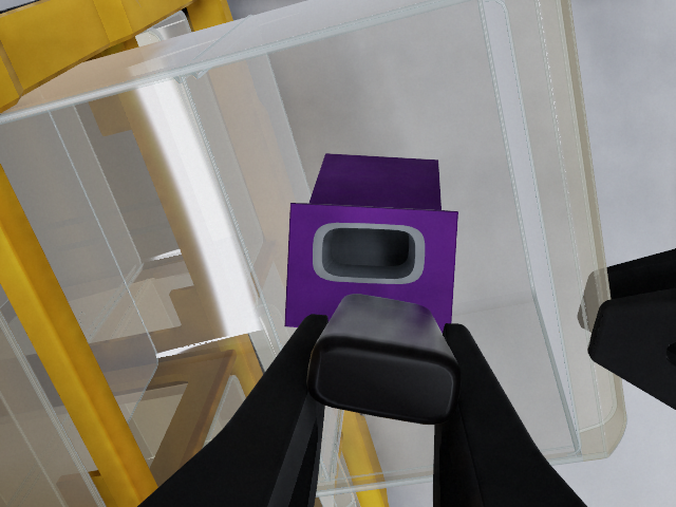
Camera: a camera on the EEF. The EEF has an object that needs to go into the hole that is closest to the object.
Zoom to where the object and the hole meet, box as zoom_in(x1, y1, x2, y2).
zoom_in(240, 200, 500, 460)
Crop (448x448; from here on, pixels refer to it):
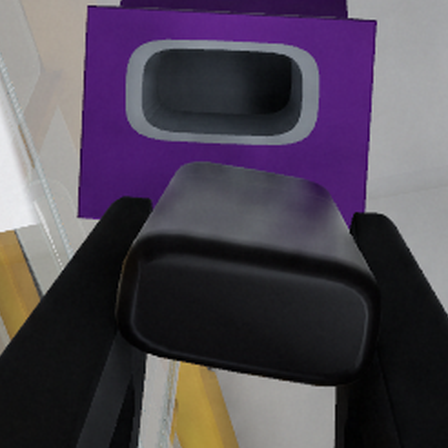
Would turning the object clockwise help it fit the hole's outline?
No.
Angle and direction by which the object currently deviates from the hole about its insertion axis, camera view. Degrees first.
7° clockwise
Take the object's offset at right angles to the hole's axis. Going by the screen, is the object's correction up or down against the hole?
The correction is up on the screen.
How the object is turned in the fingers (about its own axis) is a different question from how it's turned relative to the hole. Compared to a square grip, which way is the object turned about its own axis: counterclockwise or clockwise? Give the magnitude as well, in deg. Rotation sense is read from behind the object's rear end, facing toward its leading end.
Clockwise, 7°
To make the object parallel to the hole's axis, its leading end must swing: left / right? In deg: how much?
Left, 1°
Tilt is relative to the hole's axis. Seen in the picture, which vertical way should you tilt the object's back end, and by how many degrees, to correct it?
Down, 2°
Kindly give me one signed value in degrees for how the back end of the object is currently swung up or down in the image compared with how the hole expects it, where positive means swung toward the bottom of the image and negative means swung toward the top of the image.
-2°
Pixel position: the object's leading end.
(249, 207)
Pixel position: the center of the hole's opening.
(221, 92)
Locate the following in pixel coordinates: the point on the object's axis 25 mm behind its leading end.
(249, 240)
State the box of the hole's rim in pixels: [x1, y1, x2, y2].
[141, 48, 302, 136]
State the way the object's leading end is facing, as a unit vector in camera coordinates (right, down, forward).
[0.06, -0.04, 1.00]
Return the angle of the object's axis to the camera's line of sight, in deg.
7°
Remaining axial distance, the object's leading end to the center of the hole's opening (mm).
Hard to tell from nearly end-on: about 6 to 23 mm. A side view would help.
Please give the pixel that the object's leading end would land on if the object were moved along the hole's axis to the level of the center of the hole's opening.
(248, 189)
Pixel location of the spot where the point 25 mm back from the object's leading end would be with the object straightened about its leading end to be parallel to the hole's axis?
(251, 248)
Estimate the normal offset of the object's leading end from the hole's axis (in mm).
12.6 mm
